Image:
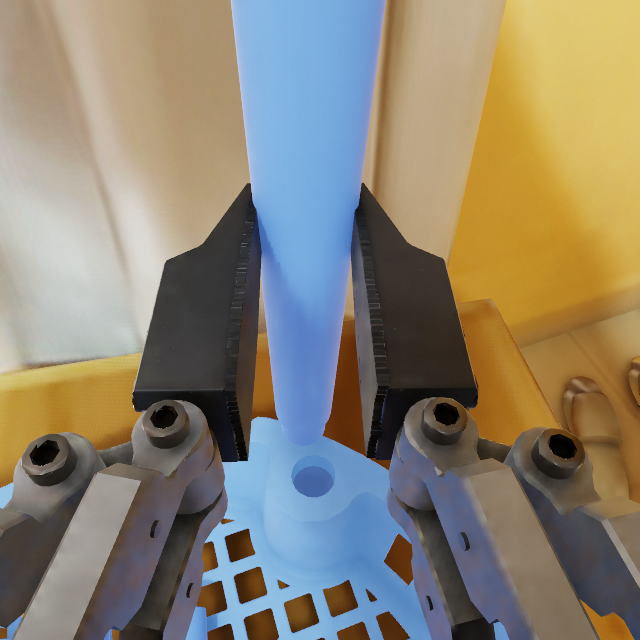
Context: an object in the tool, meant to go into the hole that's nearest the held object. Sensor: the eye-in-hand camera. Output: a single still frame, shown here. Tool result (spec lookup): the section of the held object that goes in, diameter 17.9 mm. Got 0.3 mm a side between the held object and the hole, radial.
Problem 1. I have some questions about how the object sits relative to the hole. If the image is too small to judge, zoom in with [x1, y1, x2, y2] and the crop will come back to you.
[170, 270, 460, 560]
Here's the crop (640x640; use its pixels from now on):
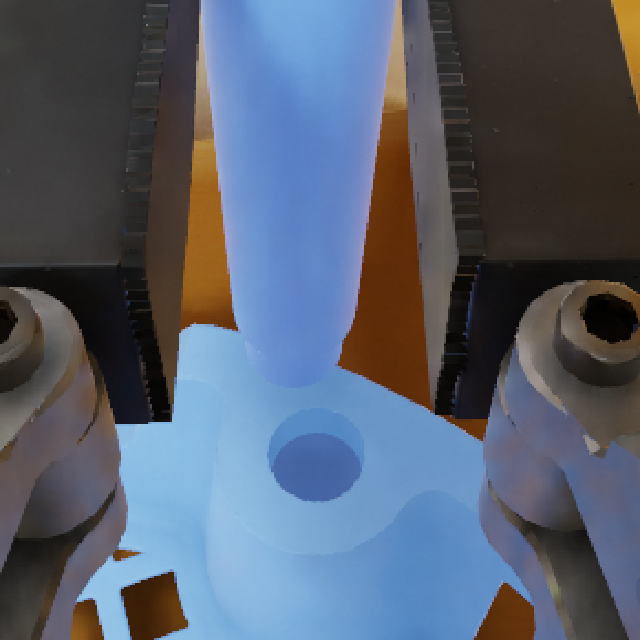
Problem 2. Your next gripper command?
Tilt the object's rear end 8 deg further from the camera, pivoting on its leading end. Move the object 0.004 m to the right and 0.013 m nearer to the camera. Then slide it straight in.
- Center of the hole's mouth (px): (316, 453)
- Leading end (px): (294, 342)
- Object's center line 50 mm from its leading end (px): (295, 230)
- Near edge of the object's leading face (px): (294, 390)
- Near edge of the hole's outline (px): (317, 501)
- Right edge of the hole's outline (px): (364, 452)
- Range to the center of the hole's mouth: 24.1 cm
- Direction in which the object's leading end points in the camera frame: [-0.03, 0.51, 0.86]
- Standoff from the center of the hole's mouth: 0.022 m
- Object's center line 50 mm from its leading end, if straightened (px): (288, 192)
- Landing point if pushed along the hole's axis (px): (296, 392)
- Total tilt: 8 deg
